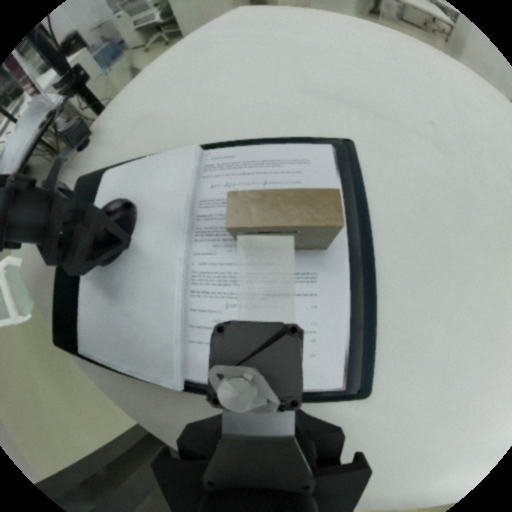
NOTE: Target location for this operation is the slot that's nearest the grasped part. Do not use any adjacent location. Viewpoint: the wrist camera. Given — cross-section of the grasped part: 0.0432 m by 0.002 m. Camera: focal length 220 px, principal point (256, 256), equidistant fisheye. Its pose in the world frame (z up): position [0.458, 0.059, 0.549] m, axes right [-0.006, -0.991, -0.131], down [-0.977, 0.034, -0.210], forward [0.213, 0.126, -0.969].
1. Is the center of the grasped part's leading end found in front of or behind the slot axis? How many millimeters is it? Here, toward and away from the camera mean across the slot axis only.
Can't tell exactly from this view: somewhere between 7.0 mm in front and 4.0 mm behind. A closer look or another angle would help.
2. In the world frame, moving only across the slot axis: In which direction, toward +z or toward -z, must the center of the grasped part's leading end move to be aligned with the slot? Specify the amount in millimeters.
Can't tell exactly from this view: probably between 8.0 mm -z and 3.0 mm +z. A closer look or another angle would help.
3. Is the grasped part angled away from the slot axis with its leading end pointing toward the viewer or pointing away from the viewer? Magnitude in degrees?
8° toward
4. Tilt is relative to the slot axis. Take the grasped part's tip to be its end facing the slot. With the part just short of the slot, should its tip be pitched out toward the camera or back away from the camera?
Back away from the camera
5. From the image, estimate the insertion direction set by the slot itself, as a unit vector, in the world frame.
[1.00, -0.02, 0.00]
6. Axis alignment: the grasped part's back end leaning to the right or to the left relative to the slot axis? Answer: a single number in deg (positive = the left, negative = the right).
-1
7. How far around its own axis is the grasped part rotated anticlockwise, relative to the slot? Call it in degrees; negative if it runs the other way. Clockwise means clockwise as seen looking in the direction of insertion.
-12
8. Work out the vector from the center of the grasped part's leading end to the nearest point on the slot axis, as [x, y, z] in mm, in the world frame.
[0.0, -2.1, -5.3]
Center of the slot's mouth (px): (269, 232)
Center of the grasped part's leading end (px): (265, 235)
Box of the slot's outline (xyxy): [240, 231, 297, 233]
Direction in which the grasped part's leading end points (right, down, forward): [-0.01, -1.00, 0.07]
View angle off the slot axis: 72°
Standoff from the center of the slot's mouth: 4.2 mm
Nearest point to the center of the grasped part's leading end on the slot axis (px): (269, 237)
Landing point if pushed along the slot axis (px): (265, 230)
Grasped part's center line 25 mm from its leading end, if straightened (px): (265, 268)
